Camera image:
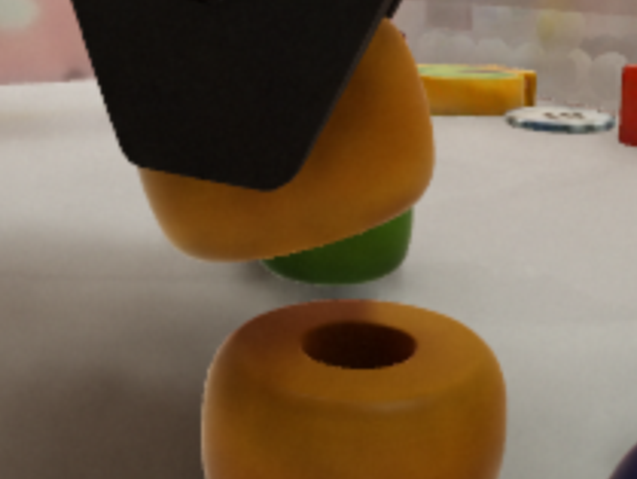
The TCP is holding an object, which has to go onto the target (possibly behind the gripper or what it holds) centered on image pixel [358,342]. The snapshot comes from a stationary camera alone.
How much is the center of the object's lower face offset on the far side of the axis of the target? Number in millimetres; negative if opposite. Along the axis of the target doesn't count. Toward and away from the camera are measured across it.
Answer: 8.7
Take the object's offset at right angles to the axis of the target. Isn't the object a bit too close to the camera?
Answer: No
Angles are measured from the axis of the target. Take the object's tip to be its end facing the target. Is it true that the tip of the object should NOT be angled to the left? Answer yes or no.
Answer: no
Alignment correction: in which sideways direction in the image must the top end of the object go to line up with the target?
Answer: Right
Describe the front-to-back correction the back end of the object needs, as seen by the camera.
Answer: Leaning toward the camera
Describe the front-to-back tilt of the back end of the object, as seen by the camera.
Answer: Leaning away from the camera
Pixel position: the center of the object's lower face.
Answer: (306, 224)
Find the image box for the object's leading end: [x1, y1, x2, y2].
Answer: [179, 185, 434, 269]
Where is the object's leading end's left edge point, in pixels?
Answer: (180, 255)
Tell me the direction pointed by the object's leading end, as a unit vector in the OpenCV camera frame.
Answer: [0.26, 0.97, 0.02]
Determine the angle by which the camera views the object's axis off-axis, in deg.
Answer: 79.1
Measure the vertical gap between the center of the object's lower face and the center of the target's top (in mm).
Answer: 8.6
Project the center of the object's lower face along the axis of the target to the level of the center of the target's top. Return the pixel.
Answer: (304, 306)
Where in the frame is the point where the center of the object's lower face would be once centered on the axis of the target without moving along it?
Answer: (362, 253)
